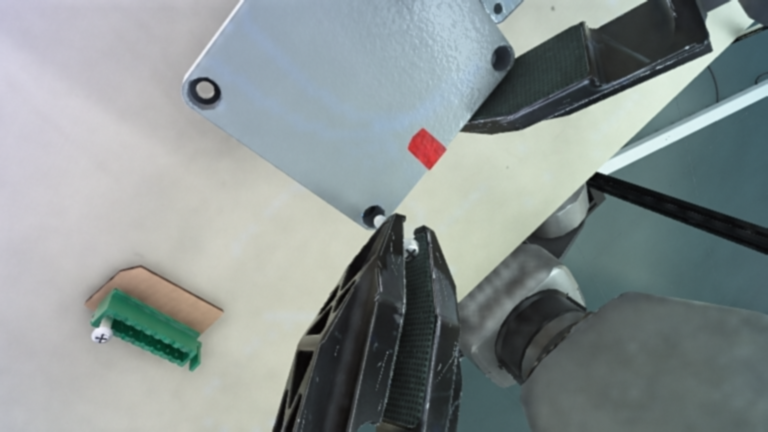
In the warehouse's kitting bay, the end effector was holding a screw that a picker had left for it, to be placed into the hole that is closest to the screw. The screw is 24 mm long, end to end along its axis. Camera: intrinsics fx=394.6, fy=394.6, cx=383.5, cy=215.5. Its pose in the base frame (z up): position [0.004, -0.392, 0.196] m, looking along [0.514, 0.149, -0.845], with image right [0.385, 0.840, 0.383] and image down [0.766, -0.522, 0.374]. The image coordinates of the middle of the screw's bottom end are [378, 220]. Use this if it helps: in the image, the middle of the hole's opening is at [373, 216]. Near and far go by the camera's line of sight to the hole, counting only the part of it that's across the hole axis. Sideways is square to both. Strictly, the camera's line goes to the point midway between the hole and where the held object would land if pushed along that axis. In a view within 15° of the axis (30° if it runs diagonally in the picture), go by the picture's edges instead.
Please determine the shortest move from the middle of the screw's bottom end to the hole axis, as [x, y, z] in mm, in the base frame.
[1.7, 0.0, 0.0]

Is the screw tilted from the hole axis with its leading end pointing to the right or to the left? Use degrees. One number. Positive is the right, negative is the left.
1

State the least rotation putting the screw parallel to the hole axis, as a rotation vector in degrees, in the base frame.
[-1, 0, 0]

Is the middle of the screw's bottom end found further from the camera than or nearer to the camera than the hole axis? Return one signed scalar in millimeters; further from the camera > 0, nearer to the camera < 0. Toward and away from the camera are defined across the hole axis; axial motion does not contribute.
-2

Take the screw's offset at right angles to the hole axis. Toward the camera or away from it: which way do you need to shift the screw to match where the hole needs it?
Away

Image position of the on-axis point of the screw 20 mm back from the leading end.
[404, 247]

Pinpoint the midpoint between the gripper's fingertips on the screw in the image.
[410, 222]

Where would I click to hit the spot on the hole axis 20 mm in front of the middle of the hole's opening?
[397, 241]

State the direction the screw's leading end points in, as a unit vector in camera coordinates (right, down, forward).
[-0.38, -0.38, 0.84]

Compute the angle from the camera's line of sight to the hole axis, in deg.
31°

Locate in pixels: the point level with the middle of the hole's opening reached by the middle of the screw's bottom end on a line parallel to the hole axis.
[371, 212]
